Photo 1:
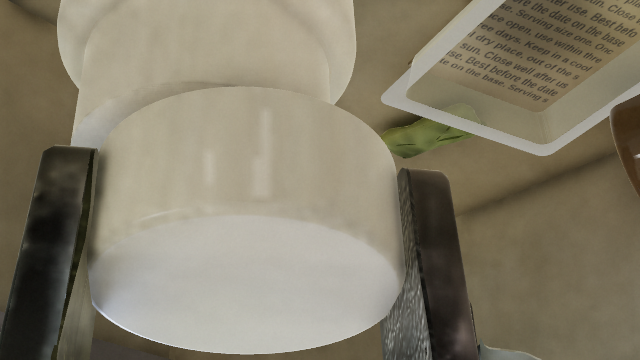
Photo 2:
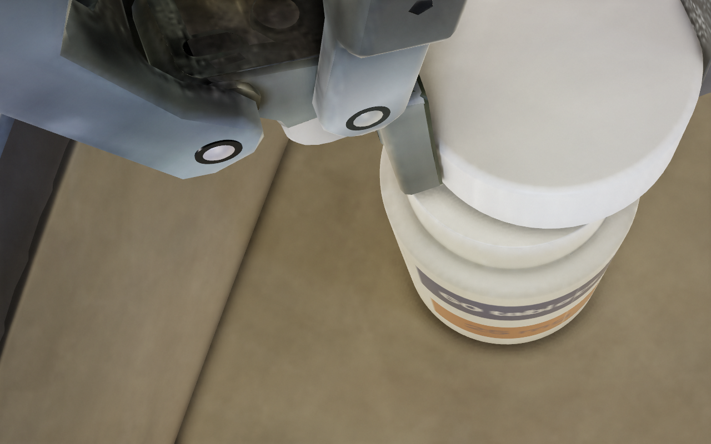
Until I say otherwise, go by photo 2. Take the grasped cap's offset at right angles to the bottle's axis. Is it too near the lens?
No
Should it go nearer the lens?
Yes
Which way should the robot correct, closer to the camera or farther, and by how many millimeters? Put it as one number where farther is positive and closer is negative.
-5.0 mm
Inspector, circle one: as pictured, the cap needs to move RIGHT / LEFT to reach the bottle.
Left
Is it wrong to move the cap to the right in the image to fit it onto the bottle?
Yes
